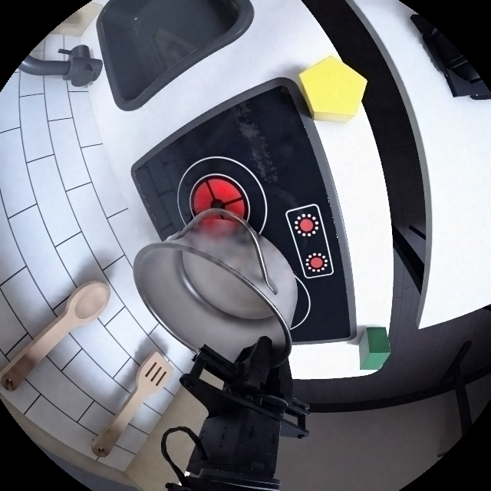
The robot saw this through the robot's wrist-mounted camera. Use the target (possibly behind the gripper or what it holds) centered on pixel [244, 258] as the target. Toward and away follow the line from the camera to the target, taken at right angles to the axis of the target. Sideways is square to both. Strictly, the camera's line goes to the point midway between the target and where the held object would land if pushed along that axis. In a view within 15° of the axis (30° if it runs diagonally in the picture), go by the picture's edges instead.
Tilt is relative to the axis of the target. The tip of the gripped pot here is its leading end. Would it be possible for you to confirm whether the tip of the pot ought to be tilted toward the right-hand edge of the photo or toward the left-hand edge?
It ought to be tilted toward the left-hand edge.
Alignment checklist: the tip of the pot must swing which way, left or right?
left
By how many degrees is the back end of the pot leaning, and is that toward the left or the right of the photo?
2°, toward the left.
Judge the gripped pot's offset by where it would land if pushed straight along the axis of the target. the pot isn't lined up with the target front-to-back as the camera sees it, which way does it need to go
back, away from the camera
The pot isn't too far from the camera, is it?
No, it isn't.
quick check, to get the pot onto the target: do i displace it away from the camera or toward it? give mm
away from the camera, 2.7 mm
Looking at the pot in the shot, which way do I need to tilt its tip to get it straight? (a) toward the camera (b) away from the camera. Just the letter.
b
